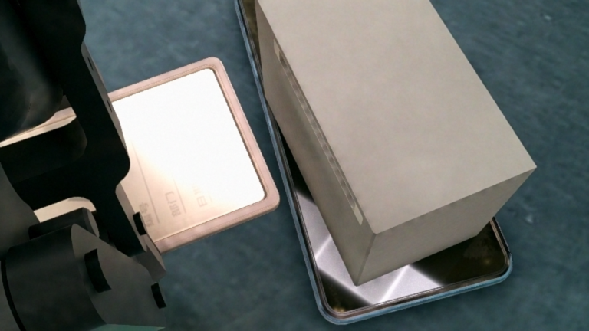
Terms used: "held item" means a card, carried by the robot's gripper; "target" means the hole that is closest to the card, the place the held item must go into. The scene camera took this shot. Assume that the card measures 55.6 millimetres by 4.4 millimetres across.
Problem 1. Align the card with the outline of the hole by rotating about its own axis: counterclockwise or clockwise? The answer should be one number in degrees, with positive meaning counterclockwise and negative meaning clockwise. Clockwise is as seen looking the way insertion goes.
-1

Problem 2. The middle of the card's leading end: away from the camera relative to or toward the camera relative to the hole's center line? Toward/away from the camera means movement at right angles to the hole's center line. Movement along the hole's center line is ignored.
away

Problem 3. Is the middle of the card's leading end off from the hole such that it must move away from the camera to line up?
no

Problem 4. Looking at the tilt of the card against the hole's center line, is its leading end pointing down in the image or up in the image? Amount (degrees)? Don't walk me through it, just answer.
0 degrees

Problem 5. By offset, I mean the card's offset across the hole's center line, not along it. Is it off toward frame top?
Yes

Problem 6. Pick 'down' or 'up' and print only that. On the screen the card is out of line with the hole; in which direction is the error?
up

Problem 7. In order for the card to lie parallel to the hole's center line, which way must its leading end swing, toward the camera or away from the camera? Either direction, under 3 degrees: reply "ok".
ok
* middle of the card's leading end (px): [249, 126]
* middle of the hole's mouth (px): [314, 126]
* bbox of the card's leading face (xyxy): [219, 55, 282, 204]
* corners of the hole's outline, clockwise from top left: [279, 49], [355, 204], [353, 211], [279, 60]
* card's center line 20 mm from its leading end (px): [187, 149]
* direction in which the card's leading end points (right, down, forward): [0.92, -0.36, 0.13]
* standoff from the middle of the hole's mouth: 18.5 mm
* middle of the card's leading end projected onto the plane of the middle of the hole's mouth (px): [304, 105]
